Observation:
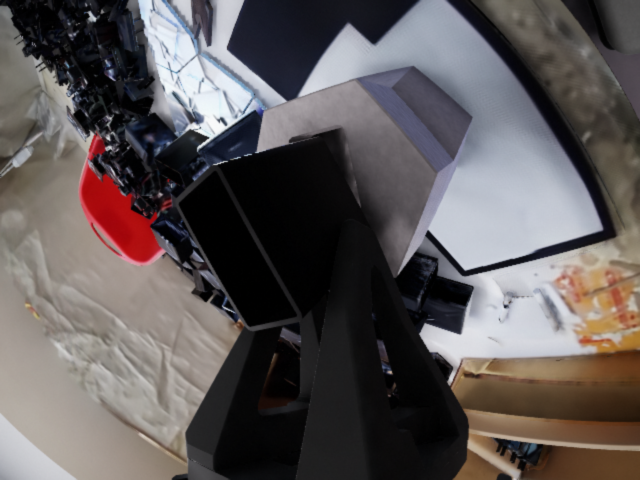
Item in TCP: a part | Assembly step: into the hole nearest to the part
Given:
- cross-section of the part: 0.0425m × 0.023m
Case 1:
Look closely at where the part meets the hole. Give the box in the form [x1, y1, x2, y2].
[160, 40, 420, 300]
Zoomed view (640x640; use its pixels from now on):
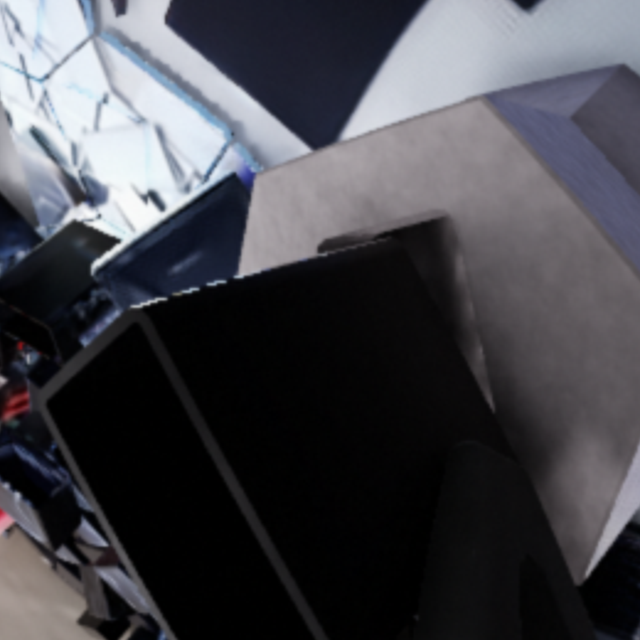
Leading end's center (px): [409, 391]
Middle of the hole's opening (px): [410, 366]
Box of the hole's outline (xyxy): [313, 204, 512, 507]
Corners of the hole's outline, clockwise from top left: [313, 242], [450, 204], [512, 499], [375, 507]
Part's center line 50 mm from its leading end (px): [184, 529]
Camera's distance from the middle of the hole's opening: 12.4 cm
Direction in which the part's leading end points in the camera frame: [0.48, -0.38, 0.79]
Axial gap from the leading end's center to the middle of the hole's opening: 0.3 cm
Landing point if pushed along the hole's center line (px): [418, 387]
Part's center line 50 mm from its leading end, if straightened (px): [168, 502]
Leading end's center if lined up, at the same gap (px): [400, 370]
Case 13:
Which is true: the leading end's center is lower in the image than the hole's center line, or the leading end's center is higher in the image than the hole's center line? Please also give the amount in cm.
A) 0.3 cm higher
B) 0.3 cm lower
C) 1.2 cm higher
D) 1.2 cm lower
B
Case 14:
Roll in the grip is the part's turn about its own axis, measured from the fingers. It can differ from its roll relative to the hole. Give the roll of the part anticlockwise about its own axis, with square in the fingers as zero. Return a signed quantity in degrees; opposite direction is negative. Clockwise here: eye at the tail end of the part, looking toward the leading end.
5
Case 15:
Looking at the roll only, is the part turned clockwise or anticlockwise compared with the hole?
Anticlockwise
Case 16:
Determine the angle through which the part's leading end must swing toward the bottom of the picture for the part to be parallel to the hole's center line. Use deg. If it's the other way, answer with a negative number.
4
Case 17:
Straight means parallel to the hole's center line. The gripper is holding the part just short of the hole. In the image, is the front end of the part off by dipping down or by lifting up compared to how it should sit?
up
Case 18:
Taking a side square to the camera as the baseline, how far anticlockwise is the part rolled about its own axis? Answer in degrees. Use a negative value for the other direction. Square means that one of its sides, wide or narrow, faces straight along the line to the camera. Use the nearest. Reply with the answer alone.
-3
